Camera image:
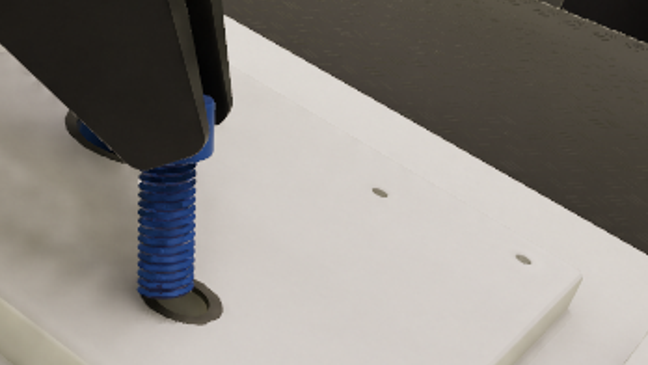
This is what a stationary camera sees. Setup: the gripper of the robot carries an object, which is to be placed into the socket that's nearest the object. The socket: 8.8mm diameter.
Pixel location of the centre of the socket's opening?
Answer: (181, 297)
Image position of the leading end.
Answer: (165, 289)
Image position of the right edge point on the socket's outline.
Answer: (209, 308)
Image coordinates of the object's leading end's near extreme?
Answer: (159, 300)
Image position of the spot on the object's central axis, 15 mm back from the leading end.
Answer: (167, 188)
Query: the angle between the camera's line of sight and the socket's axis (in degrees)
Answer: 59°
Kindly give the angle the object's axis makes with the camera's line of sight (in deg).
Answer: 69°
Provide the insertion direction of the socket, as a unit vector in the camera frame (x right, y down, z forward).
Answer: [-0.34, 0.88, 0.32]
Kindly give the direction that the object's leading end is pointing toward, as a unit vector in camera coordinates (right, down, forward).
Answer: [-0.03, 0.99, 0.16]
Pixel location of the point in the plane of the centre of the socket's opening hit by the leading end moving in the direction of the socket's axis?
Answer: (160, 304)
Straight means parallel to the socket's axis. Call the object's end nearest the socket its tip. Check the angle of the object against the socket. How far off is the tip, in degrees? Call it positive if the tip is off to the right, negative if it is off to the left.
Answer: +19°
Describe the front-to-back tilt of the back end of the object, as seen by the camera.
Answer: Leaning away from the camera
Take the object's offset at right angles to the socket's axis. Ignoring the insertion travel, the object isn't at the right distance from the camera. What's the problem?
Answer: It's too close to the camera.
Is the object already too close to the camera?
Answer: Yes
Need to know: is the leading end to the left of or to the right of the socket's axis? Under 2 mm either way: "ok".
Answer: left
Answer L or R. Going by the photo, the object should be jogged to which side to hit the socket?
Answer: R
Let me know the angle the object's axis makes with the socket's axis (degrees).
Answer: 21°
